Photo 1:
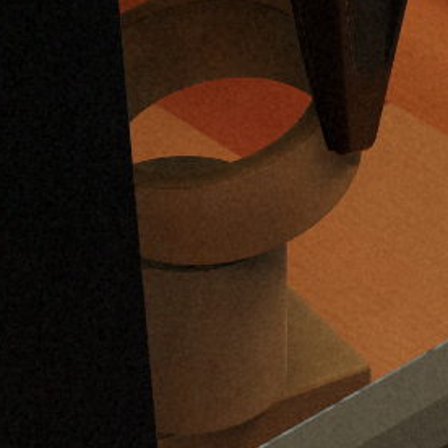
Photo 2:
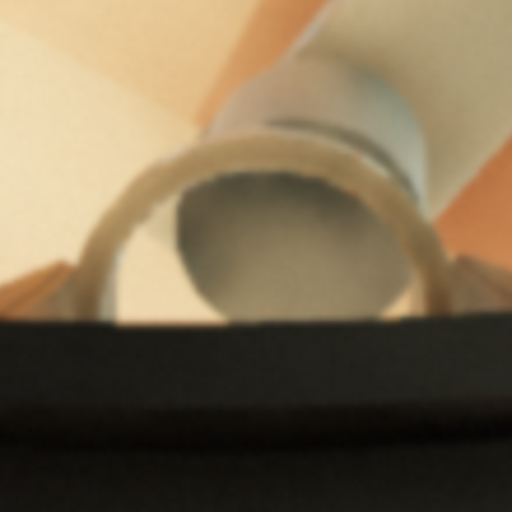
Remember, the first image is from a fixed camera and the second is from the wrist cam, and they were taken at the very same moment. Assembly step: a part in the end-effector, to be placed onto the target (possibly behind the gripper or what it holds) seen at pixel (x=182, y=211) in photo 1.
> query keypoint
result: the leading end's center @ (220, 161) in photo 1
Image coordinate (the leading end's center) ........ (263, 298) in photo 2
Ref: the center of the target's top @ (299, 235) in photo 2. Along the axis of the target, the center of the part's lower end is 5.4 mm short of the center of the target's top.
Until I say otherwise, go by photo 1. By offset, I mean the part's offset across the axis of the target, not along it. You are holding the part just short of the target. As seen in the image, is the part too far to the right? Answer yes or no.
Yes

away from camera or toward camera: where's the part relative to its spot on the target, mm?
away from camera, 4.2 mm

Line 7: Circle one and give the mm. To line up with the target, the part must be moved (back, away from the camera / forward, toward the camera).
Forward, toward the camera, 4.2 mm

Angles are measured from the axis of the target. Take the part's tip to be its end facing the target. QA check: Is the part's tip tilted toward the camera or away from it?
The tip is tilted 11° away from the camera.

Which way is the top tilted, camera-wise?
Toward the camera.
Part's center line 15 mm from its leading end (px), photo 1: (199, 83)
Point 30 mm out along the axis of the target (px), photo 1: (178, 25)
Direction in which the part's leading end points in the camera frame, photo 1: [0.17, 0.67, 0.72]
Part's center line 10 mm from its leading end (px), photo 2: (263, 314)
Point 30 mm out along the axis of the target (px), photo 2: (272, 346)
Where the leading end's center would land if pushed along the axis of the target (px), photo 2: (268, 280)
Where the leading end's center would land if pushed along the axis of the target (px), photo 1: (221, 193)

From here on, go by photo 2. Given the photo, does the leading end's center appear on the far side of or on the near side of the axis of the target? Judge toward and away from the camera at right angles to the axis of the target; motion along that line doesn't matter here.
Far side

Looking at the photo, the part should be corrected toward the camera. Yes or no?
Yes
